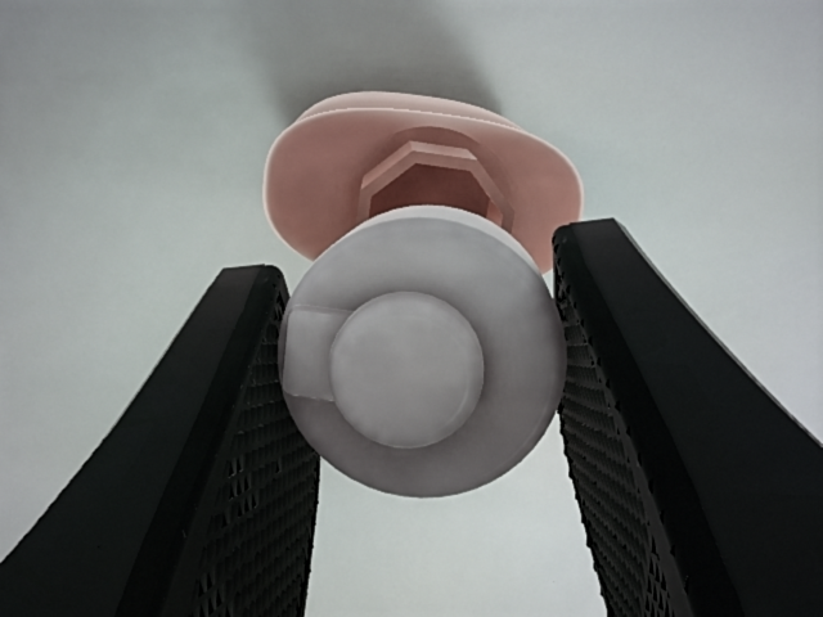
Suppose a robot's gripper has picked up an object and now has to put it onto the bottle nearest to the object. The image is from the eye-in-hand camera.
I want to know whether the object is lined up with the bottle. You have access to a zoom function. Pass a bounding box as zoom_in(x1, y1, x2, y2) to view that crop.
zoom_in(160, 90, 600, 530)
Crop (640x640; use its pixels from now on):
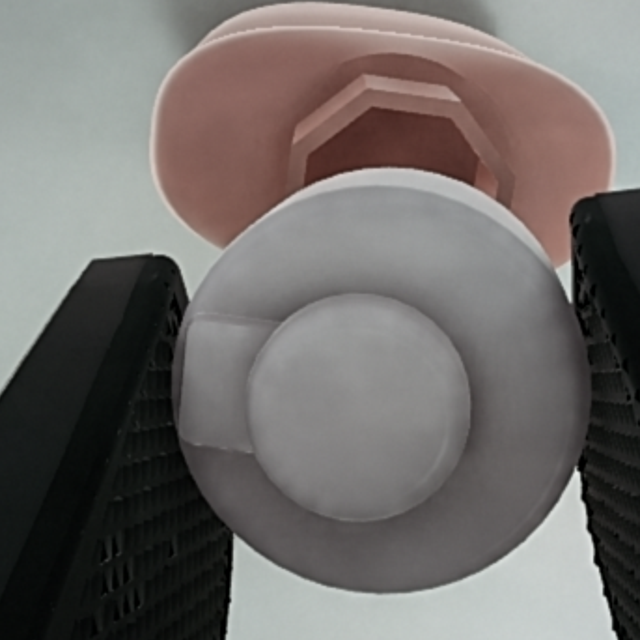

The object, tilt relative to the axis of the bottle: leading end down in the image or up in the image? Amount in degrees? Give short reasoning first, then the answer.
Leading end at (391, 346)
10 mm back along its center line: (382, 382)
If it were straight, that would be at (398, 394)
The difference has a component of 11.9 px up in the image
At about 15.02 px/mm, that's 11.9 / 15.02 = 0.8 mm
Its tail end leans asin(0.8 / 10) = 5° that way, so its leading end points down in the image
So: down, 5 deg

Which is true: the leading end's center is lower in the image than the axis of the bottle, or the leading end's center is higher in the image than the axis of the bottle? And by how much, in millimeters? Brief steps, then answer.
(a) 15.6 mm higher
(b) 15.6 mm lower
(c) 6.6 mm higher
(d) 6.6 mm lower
Leading end at (391, 346), bottle at (398, 206)
Gap along the axis ≈ 17.5 mm
Pushed straight on, it lands at (381, 283)
Its miss has a component of 76.2 px down in the image
Scale that way ≈ 11.61 px/mm
Offset = 76.2 / 11.61 = 6.6 mm
So: d
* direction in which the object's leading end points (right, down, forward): [0.08, -0.20, 0.98]
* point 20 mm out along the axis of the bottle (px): (413, 264)
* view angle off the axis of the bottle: 12 deg
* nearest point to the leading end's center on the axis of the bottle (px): (411, 255)
